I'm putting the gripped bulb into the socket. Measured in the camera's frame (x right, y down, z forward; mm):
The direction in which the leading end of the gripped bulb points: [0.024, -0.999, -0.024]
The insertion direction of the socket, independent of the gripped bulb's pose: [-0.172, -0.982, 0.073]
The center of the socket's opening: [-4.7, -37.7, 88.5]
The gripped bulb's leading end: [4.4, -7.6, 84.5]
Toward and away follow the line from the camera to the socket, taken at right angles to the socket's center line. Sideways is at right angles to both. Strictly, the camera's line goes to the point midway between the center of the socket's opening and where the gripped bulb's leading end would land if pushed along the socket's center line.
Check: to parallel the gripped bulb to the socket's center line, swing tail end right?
yes
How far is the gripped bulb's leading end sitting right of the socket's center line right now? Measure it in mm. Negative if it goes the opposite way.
+3.8
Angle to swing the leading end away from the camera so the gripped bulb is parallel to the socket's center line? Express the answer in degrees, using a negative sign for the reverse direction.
+5
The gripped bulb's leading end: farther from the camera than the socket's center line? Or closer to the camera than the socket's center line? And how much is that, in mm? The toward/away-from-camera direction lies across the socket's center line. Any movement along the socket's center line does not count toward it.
1.6 mm closer
